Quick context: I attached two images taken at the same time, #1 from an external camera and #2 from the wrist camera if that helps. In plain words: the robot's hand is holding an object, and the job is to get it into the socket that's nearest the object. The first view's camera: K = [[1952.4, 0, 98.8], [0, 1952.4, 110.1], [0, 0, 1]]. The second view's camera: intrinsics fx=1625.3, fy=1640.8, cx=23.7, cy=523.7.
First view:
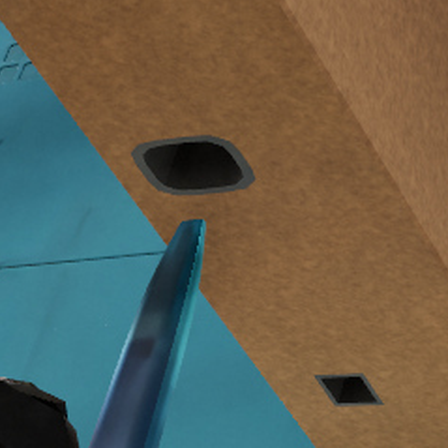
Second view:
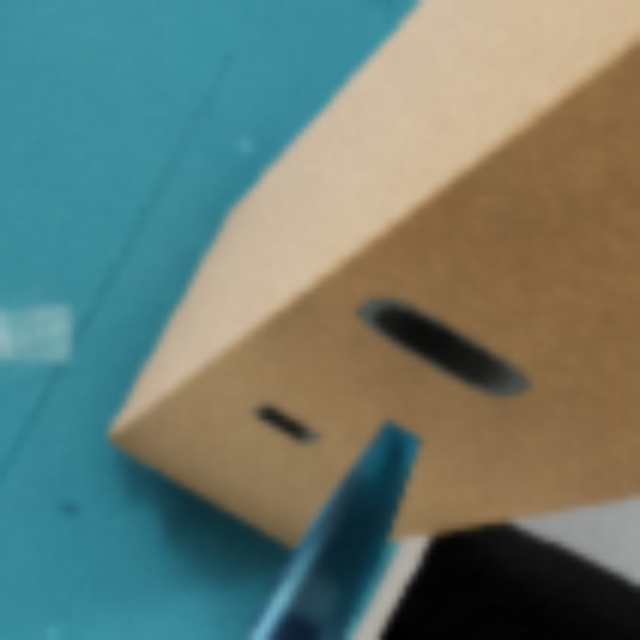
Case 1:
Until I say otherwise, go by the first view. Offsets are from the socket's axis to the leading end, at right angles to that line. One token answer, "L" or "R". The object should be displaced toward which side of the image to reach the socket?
L
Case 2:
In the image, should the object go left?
Yes
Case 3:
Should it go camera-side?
Yes.
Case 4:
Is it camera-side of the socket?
No.
